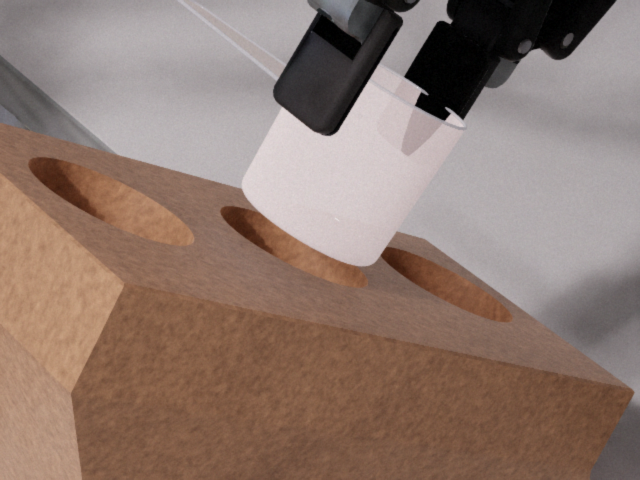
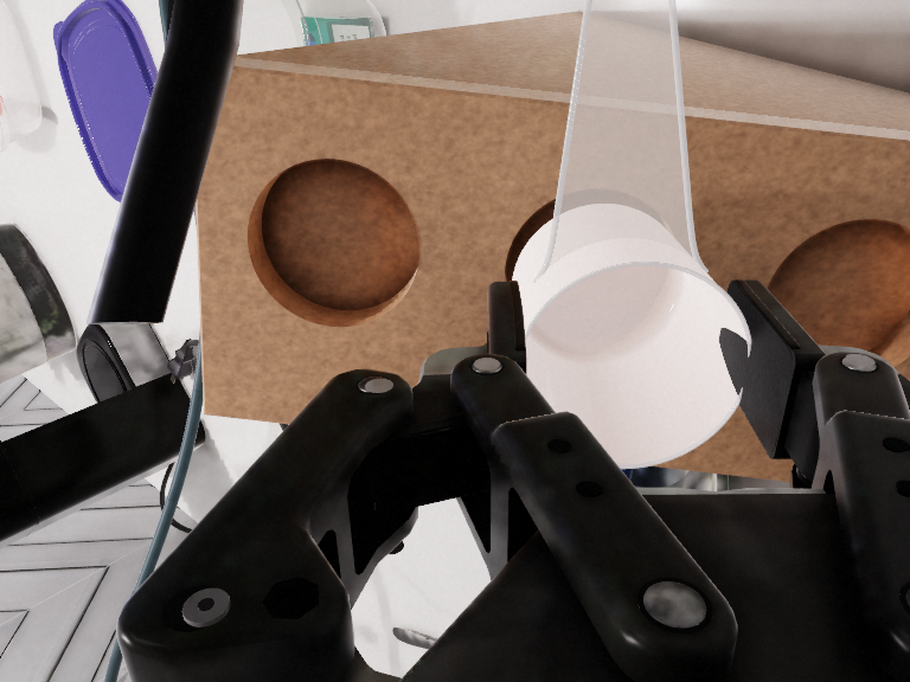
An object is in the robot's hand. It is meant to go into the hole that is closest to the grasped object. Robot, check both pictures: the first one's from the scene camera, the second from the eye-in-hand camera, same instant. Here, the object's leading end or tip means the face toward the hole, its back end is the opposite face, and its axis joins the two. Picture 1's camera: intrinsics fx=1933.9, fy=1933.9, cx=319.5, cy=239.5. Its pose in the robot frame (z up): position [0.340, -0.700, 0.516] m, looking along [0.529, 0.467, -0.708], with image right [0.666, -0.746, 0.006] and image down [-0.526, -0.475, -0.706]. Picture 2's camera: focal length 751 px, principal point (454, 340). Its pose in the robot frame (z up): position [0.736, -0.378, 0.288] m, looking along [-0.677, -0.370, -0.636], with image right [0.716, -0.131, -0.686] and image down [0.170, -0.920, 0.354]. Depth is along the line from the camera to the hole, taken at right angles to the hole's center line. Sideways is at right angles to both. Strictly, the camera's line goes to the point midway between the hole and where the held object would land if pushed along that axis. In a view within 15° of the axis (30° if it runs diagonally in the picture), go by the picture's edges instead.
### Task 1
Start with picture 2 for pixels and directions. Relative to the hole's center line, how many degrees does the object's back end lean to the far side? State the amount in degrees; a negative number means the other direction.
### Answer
4
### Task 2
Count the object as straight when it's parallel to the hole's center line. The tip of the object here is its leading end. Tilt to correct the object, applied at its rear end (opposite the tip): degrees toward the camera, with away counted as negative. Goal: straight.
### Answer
4°
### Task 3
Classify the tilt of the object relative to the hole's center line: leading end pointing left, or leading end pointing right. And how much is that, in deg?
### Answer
left, 1°
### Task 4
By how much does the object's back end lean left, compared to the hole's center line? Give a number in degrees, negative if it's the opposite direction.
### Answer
-1
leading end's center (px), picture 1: (304, 227)
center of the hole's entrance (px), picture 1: (294, 246)
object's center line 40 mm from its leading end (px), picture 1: (378, 106)
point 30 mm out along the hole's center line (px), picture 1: (342, 152)
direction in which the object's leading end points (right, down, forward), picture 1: [-0.51, 0.83, 0.20]
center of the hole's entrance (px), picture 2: (591, 275)
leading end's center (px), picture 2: (595, 283)
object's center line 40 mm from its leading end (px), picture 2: (625, 354)
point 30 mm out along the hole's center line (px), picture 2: (606, 316)
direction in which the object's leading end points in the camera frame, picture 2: [0.01, -0.45, 0.89]
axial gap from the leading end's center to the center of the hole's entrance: 6.1 mm
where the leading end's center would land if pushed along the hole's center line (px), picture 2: (593, 275)
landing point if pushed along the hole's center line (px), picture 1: (295, 246)
